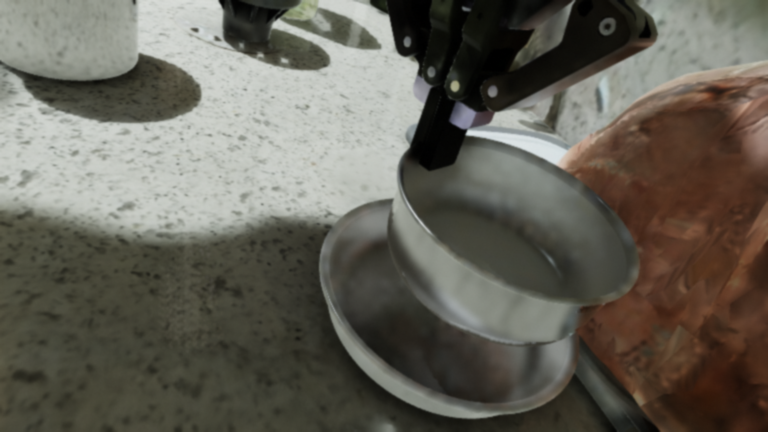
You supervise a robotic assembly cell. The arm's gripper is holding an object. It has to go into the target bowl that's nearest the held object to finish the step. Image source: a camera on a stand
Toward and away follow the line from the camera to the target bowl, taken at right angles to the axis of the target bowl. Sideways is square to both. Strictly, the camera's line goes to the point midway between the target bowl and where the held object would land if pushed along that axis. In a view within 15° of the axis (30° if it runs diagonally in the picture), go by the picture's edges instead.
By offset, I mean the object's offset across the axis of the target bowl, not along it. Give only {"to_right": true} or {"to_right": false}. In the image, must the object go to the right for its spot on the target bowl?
{"to_right": false}
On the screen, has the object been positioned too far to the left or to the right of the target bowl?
It has been positioned too far to the right.
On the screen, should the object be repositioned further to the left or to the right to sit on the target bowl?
It should be repositioned further to the left.
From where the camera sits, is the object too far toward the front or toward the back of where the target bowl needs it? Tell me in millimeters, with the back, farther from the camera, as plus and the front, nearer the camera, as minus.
+10.1 mm
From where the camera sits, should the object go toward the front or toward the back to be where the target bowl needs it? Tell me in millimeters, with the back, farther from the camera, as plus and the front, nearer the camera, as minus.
-10.1 mm
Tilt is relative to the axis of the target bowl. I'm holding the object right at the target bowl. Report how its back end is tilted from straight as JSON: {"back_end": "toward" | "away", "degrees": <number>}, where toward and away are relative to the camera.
{"back_end": "toward", "degrees": 2}
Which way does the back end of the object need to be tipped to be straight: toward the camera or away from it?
The back end needs to be tipped away from the camera.
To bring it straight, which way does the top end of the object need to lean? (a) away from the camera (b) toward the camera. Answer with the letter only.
a
